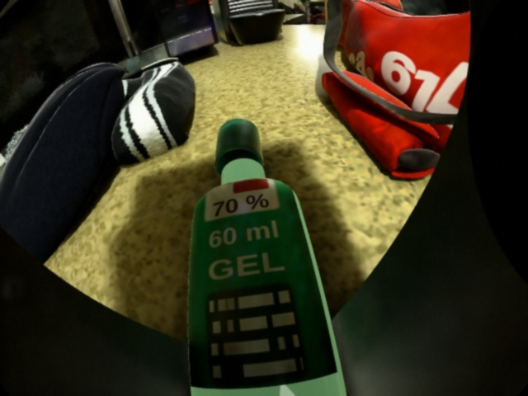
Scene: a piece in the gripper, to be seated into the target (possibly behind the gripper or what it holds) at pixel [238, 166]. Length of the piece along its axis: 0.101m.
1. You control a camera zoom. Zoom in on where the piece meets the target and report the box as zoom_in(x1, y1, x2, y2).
zoom_in(80, 90, 350, 360)
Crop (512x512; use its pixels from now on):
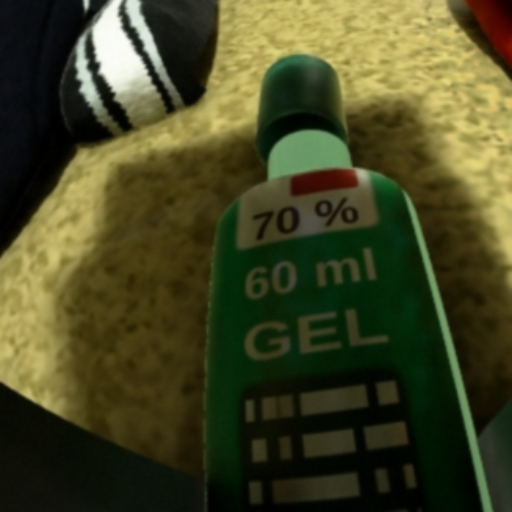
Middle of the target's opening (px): [301, 145]
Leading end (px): [309, 162]
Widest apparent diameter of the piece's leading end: 82 px
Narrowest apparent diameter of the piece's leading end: 61 px
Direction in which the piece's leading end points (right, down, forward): [-0.12, -0.73, 0.67]
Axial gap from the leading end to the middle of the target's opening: 4.8 mm
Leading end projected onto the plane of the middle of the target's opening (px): [308, 148]
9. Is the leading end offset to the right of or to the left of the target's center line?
Right
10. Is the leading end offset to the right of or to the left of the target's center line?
Right
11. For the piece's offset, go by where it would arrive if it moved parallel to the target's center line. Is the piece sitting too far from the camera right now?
Yes
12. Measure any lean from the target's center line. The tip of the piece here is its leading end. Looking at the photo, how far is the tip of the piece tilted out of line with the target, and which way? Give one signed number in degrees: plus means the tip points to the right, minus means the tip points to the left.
-1.6°
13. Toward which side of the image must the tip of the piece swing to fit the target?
Right
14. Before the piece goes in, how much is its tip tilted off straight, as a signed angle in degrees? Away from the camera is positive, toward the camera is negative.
+3.1°
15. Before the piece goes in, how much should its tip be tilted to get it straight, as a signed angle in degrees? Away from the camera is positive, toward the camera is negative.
-3.1°
